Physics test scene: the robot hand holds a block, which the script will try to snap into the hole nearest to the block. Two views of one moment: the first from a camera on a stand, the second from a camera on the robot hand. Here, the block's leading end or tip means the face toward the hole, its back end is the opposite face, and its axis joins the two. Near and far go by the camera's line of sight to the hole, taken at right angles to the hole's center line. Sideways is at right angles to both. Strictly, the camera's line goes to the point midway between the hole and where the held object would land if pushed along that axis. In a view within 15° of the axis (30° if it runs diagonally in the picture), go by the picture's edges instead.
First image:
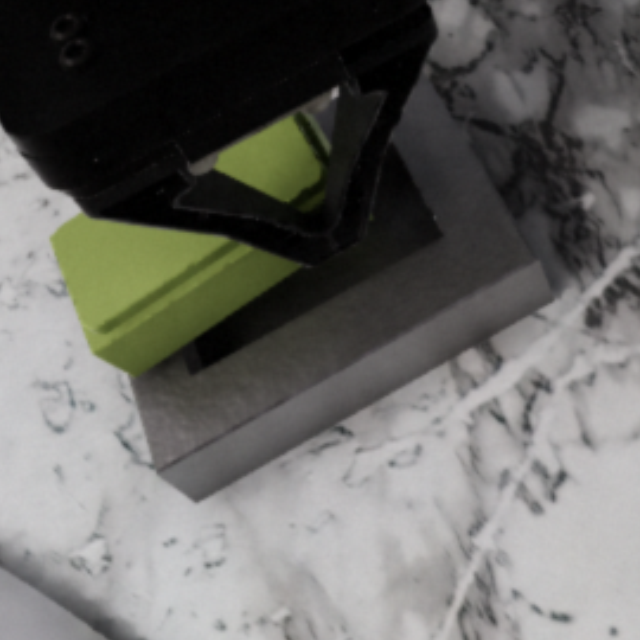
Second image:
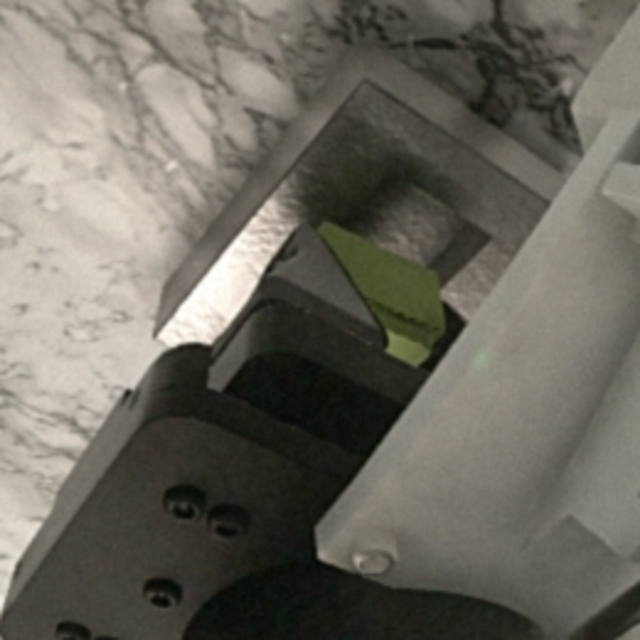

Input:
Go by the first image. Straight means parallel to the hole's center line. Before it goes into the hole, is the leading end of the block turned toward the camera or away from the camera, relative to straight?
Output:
away
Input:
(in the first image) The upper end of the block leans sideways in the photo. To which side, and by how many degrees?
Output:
Left, 5°
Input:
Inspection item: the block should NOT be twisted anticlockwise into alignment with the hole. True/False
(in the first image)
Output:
True
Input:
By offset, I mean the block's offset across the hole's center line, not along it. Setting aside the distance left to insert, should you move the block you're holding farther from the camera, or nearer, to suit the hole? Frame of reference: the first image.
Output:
Nearer
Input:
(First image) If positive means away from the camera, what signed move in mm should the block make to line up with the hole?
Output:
-8.6 mm
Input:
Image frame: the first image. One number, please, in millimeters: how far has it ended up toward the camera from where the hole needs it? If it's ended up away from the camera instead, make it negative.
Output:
-8.6 mm
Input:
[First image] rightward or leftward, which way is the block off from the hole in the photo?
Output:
leftward
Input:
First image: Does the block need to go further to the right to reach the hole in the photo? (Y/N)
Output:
Y
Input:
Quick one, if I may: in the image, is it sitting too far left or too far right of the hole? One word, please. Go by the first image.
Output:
left
